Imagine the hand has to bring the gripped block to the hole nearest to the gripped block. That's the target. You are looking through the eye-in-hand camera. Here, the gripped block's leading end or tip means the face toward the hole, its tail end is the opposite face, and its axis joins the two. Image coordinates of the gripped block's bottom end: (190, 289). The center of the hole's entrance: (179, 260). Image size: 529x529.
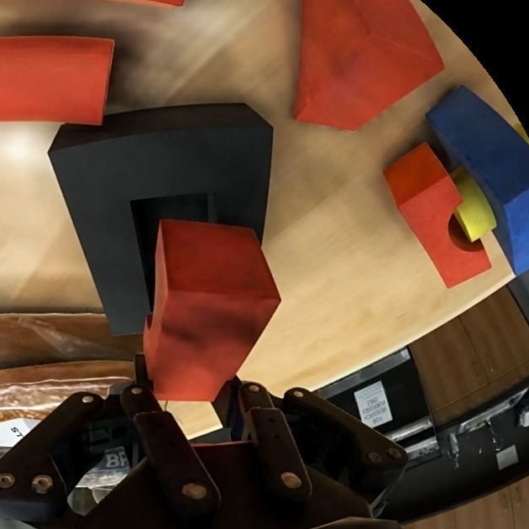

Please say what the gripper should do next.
Turn the gripped block 12.3° counterclockwise, as seen from its tail end. Shift the gripped block 2.8 mm left. Then slide it straight in.
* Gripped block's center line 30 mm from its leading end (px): (198, 344)
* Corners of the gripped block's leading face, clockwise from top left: (159, 217), (253, 227), (209, 339), (143, 336)
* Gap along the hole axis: 20.6 mm
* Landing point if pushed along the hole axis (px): (185, 259)
